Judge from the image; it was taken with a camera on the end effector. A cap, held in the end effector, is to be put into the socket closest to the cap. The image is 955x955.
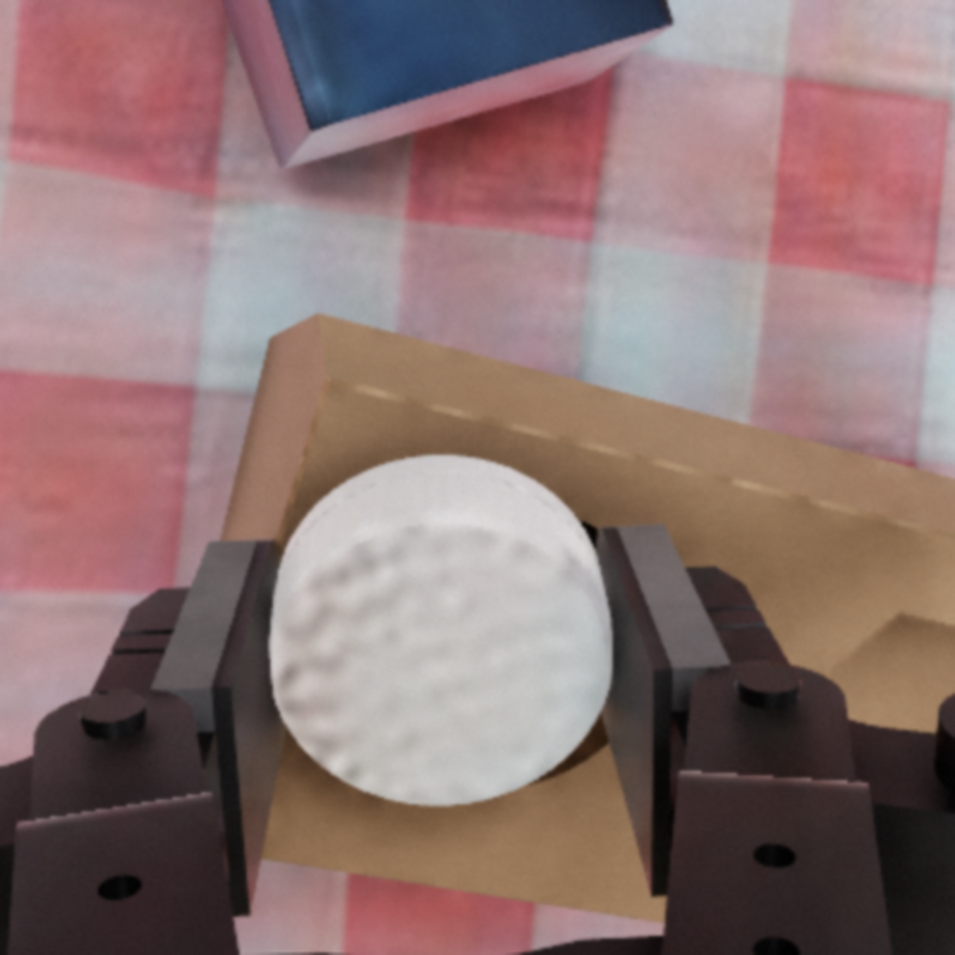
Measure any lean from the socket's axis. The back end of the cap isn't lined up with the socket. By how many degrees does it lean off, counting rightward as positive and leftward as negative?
-5°

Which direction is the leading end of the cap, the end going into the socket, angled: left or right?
right

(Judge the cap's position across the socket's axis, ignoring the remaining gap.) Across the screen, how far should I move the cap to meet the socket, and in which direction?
5 mm to the right

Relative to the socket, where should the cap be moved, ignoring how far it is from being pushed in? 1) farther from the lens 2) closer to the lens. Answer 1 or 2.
1

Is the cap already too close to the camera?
Yes
